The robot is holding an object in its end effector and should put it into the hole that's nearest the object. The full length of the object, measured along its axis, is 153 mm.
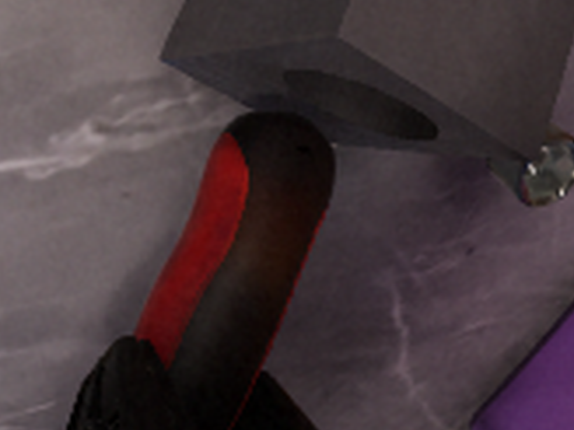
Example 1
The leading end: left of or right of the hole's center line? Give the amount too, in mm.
8.7 mm left
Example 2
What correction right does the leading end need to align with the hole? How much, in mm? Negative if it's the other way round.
8.7
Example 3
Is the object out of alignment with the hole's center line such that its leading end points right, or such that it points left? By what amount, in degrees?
0.7 degrees left
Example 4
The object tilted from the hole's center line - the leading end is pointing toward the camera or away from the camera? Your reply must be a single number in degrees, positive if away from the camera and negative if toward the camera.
3.1
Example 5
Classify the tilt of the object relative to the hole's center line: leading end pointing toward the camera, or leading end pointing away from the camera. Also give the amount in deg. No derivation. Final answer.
3.1 degrees away
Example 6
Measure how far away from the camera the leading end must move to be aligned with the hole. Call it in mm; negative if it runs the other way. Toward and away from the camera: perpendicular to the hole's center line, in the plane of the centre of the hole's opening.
-7.3
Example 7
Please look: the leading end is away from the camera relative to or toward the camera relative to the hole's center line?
away
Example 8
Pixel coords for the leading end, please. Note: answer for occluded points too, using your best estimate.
[293, 119]
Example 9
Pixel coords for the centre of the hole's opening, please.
[360, 106]
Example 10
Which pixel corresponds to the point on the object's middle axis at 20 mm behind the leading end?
[245, 237]
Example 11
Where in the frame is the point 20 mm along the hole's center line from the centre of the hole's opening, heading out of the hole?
[309, 233]
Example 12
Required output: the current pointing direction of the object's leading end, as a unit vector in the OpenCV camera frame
[0.38, -0.89, 0.25]
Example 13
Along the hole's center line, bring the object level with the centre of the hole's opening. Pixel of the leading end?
[303, 96]
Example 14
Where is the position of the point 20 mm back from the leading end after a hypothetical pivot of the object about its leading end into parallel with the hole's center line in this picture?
[243, 237]
